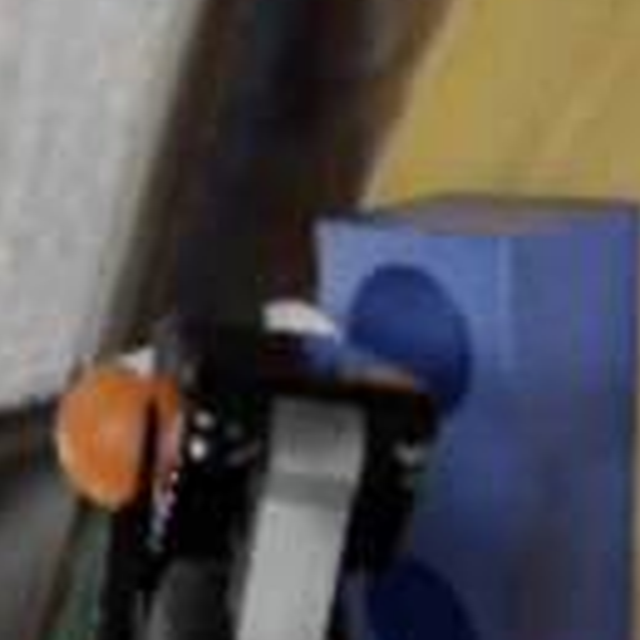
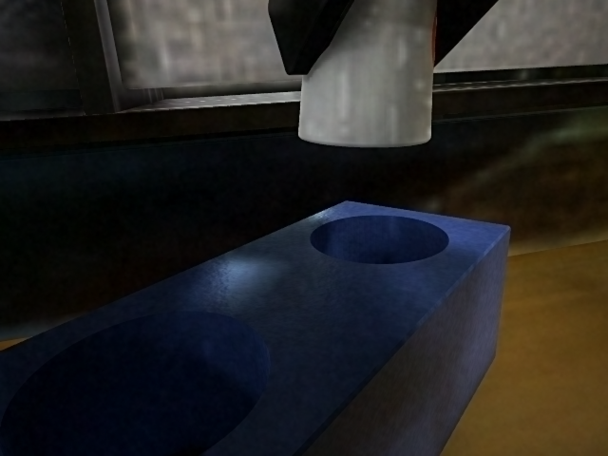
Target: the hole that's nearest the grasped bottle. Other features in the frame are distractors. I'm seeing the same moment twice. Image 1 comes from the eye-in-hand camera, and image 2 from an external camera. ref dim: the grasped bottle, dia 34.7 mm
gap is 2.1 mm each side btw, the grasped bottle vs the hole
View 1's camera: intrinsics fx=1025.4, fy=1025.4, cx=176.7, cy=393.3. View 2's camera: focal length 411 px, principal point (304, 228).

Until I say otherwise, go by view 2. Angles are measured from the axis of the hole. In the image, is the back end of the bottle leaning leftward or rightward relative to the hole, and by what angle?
Rightward, 3.3°

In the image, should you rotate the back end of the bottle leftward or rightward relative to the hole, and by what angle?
Leftward, 3.3°

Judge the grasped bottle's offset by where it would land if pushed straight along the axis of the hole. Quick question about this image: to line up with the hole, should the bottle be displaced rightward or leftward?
It should be displaced rightward.

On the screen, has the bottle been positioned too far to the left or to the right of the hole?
It has been positioned too far to the left.
